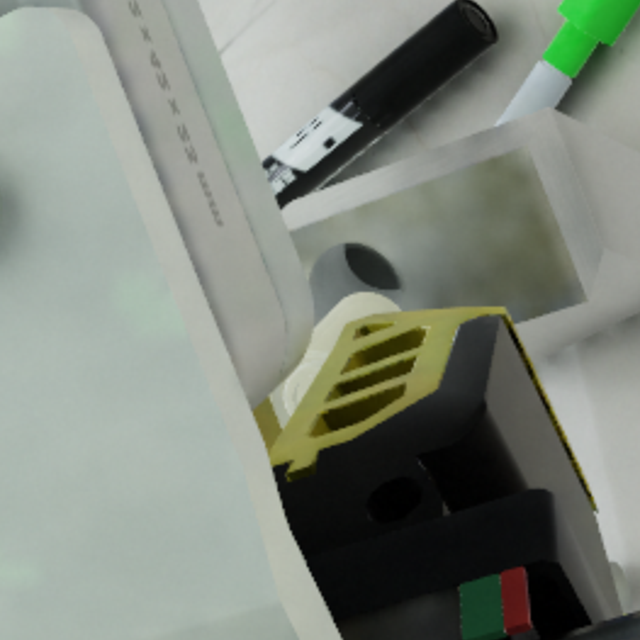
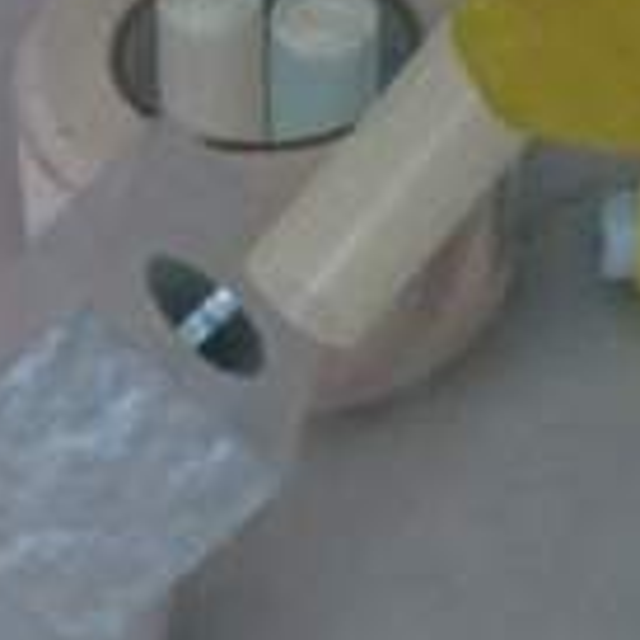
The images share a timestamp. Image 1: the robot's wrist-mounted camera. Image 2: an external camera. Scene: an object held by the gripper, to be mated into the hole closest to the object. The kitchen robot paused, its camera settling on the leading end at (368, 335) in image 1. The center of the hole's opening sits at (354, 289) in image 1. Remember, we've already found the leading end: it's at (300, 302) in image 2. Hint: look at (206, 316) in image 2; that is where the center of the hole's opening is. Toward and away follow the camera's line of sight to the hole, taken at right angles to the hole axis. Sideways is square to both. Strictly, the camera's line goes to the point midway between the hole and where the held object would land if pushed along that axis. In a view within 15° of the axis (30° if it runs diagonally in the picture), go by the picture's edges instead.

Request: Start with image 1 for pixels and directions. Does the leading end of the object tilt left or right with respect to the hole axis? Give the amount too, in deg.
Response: Left, 3°
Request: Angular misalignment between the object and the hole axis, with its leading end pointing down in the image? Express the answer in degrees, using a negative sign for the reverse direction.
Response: +8
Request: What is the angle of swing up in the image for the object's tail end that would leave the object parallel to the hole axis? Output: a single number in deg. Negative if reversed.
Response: -8
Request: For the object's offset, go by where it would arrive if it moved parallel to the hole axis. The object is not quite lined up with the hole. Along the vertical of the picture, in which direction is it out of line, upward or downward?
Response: Downward
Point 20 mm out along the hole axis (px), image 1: (323, 329)
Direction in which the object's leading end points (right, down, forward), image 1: [0.20, -0.23, 0.95]
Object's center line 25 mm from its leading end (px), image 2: (447, 125)
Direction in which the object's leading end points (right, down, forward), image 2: [-0.52, 0.72, 0.46]
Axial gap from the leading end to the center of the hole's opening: 7.7 mm
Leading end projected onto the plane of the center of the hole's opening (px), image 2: (253, 347)
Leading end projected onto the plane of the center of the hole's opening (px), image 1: (378, 319)
